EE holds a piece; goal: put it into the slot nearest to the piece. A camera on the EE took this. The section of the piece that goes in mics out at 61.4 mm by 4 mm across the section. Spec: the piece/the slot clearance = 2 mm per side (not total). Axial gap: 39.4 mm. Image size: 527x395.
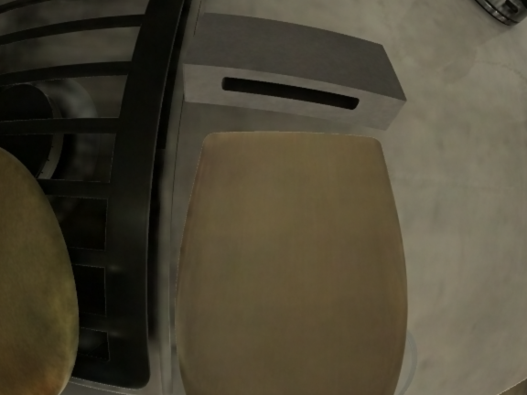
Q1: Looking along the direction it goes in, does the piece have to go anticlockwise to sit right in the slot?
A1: No
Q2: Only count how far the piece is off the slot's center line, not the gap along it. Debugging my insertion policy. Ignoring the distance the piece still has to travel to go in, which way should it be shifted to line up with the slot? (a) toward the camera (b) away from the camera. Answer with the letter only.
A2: b
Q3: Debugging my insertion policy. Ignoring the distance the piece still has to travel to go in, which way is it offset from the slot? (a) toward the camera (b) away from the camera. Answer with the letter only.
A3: a
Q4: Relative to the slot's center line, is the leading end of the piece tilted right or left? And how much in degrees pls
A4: right, 1°
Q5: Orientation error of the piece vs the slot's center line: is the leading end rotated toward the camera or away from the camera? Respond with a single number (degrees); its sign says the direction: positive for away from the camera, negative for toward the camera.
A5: -1
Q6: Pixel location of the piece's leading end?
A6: (293, 133)
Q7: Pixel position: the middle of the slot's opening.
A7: (292, 92)
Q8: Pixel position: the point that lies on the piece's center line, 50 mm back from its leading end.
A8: (293, 285)
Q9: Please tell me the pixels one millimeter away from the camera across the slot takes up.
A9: 1.6
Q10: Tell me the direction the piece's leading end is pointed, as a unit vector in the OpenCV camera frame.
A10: [0.04, -0.88, 0.47]
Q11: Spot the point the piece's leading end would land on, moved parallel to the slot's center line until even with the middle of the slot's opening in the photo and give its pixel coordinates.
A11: (290, 65)
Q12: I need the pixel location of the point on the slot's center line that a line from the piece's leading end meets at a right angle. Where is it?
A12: (295, 160)
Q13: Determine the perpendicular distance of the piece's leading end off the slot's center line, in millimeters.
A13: 15.9 mm
